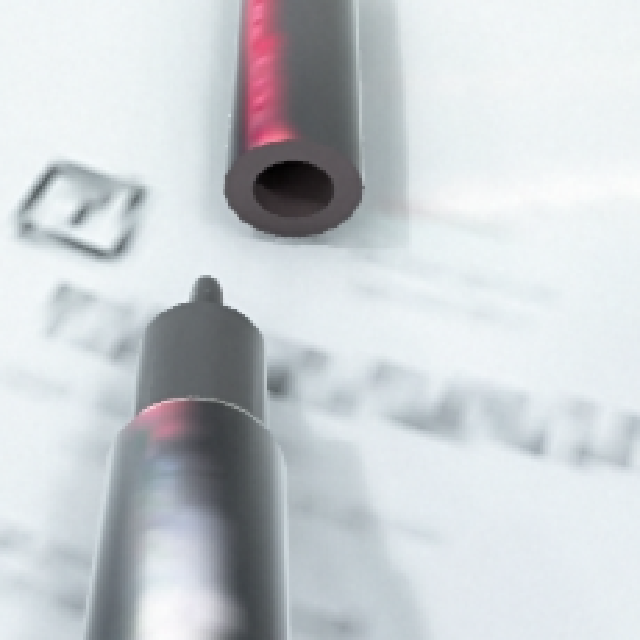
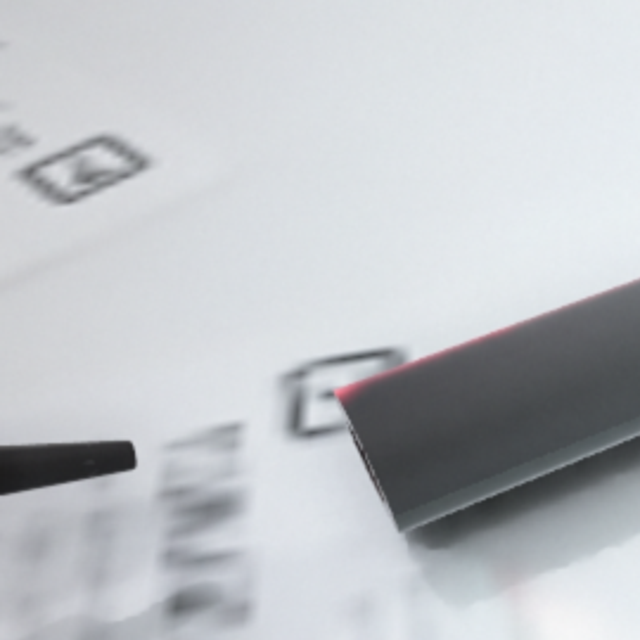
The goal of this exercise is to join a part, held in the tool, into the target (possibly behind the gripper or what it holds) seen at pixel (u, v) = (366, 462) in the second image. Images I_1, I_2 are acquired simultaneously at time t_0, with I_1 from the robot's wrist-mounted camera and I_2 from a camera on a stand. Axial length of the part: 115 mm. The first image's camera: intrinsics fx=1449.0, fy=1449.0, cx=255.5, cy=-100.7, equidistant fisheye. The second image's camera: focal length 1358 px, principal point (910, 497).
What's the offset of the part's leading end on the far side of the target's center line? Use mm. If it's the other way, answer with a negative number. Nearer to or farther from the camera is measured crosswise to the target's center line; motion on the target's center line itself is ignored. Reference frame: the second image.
4.4
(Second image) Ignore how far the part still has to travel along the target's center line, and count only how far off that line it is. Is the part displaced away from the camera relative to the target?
Yes
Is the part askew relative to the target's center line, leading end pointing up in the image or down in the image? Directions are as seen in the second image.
Down
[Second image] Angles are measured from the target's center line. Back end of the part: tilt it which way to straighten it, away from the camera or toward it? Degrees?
Away from the camera, 12°
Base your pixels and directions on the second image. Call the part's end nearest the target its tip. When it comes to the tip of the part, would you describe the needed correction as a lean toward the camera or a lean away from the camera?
Toward
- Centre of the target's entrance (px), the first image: (293, 189)
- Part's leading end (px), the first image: (206, 286)
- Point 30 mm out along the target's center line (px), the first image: (287, 410)
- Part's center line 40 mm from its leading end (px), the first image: (191, 552)
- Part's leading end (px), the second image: (134, 454)
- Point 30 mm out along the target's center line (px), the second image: (38, 591)
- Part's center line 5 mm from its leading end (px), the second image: (73, 462)
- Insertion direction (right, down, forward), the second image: [0.84, -0.40, 0.37]
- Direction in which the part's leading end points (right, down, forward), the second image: [0.80, -0.15, 0.58]
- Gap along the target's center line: 18.4 mm
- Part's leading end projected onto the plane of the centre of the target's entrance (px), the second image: (328, 383)
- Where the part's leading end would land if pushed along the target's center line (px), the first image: (217, 157)
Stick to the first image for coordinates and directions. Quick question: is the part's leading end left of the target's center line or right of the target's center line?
Left
